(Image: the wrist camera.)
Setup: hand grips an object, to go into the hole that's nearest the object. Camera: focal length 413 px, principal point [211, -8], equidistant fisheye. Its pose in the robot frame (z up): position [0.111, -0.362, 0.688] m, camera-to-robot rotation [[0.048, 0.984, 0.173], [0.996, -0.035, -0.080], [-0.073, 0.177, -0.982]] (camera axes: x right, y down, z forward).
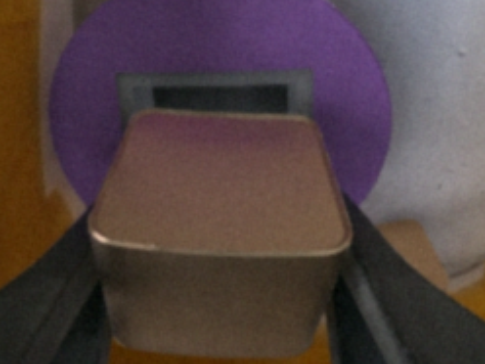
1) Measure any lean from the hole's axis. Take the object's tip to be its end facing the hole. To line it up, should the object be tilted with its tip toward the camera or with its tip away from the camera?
Tilt it 3.7° with its tip away from the camera.
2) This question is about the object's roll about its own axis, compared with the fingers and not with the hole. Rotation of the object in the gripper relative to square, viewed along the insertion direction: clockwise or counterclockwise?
Clockwise
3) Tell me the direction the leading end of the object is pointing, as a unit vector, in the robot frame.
[-0.07, -0.02, -1.00]
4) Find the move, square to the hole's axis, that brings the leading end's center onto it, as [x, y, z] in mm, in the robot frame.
[-0.5, -2.2, 0.0]
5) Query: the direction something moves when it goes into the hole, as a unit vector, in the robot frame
[0.00, 0.00, -1.00]
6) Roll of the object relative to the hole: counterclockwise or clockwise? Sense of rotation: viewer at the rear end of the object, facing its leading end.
clockwise
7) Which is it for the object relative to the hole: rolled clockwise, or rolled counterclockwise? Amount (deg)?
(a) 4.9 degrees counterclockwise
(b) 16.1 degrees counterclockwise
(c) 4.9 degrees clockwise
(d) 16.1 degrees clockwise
c
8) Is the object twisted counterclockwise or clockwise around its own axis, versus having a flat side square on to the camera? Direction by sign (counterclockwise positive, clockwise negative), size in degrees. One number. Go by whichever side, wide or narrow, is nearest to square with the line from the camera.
-0.6
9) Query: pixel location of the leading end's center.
[222, 172]
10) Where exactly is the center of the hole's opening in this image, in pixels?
[216, 148]
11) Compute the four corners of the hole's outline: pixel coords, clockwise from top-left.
[131, 86], [297, 83], [293, 198], [146, 198]
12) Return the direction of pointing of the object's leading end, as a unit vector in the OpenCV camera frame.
[0.05, -0.24, 0.97]
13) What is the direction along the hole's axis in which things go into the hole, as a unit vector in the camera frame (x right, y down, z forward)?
[0.07, -0.18, 0.98]
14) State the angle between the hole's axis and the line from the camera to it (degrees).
32.0
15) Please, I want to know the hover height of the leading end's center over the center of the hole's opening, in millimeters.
12
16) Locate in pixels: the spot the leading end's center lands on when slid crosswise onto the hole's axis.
[213, 170]
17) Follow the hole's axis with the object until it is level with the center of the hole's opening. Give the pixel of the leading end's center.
[224, 149]
